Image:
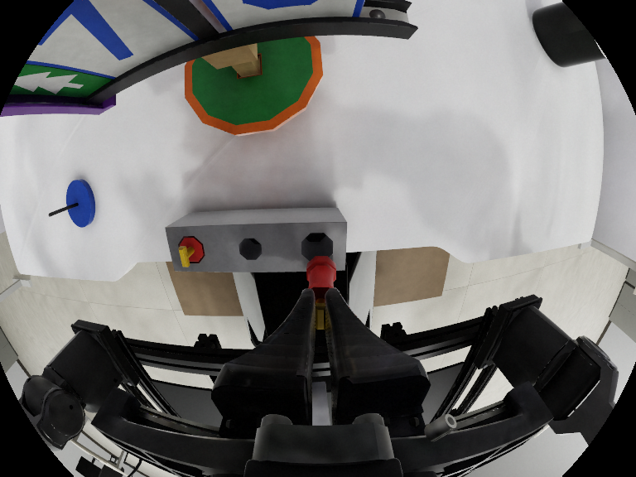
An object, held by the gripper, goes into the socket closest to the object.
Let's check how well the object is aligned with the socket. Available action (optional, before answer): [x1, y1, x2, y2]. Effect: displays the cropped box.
[210, 190, 370, 350]
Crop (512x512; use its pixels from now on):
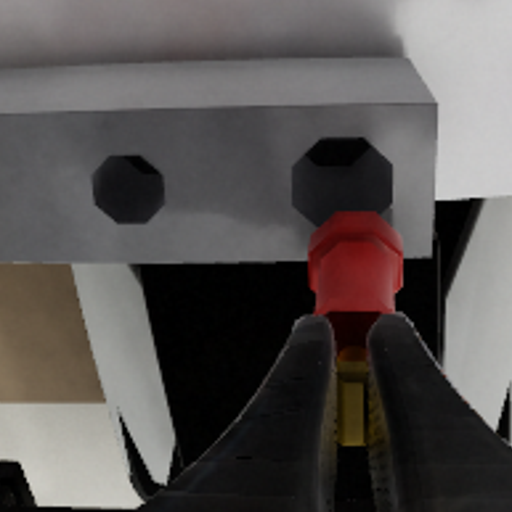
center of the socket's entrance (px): (342, 185)
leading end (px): (355, 250)
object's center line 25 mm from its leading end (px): (354, 311)
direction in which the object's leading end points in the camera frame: [0.02, -0.34, 0.94]
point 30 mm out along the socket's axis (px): (351, 250)
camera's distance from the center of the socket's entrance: 15.9 cm
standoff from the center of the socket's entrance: 5.2 mm
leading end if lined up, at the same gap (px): (343, 195)
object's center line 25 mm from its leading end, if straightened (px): (365, 312)

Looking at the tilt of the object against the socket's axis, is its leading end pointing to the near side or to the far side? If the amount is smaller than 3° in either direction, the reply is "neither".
neither

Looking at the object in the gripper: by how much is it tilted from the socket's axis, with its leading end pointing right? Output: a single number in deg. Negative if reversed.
4

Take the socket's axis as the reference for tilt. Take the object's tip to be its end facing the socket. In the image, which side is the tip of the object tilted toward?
Right

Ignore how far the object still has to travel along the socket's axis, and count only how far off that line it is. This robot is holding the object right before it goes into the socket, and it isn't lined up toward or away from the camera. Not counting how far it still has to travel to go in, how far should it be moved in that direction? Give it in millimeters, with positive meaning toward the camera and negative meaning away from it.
+13.0 mm
